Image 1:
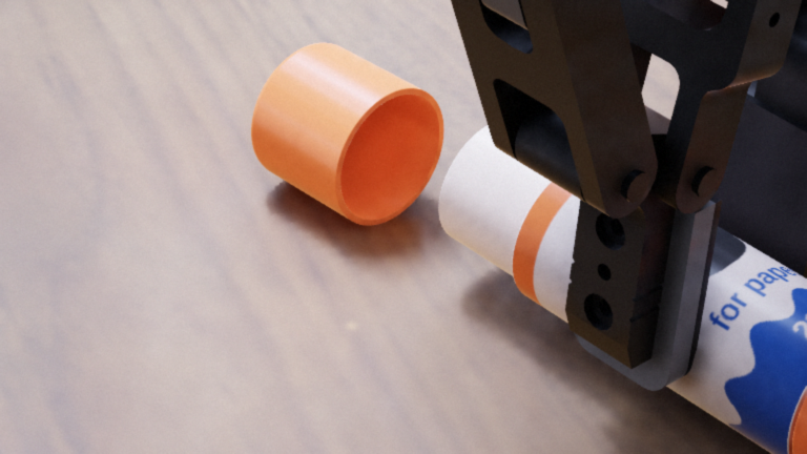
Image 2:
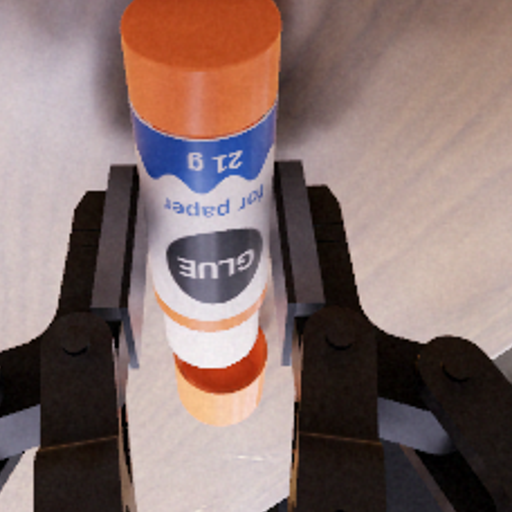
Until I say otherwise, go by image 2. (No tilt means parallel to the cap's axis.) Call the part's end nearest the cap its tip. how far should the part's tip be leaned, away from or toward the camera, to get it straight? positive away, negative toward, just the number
+3°

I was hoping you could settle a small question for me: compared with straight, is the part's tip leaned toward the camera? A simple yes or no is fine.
Yes

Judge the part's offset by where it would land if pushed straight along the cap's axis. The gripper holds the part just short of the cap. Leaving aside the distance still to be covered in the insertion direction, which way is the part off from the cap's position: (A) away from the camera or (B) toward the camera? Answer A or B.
B

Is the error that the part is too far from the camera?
No

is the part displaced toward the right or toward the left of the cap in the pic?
toward the left
